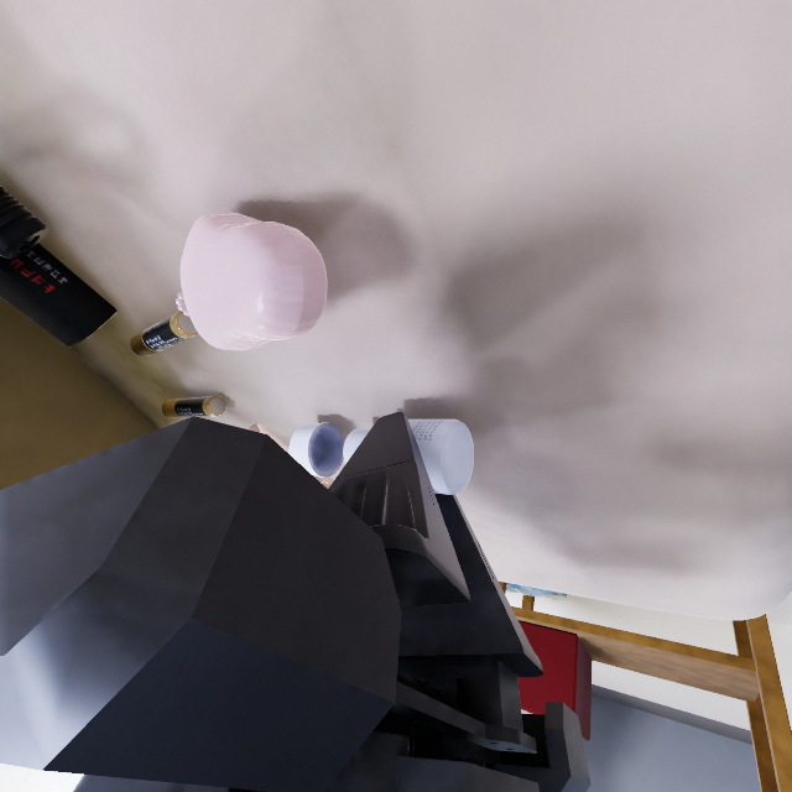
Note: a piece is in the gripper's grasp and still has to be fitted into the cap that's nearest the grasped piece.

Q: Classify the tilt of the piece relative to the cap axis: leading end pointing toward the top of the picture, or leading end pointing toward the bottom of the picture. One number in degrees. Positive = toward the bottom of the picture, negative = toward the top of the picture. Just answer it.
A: -2
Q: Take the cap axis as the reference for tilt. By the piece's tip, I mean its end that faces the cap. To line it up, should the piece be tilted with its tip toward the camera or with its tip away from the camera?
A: Tilt it 4° with its tip toward the camera.
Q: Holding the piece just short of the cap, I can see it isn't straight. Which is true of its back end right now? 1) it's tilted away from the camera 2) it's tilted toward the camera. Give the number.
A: 2
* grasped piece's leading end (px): (358, 450)
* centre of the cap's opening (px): (327, 449)
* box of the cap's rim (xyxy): [310, 426, 342, 473]
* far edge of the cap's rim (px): (342, 450)
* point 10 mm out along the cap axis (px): (344, 450)
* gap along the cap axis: 17.8 mm
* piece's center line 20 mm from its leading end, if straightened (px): (398, 451)
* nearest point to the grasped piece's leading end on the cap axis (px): (358, 450)
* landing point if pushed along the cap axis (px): (327, 449)
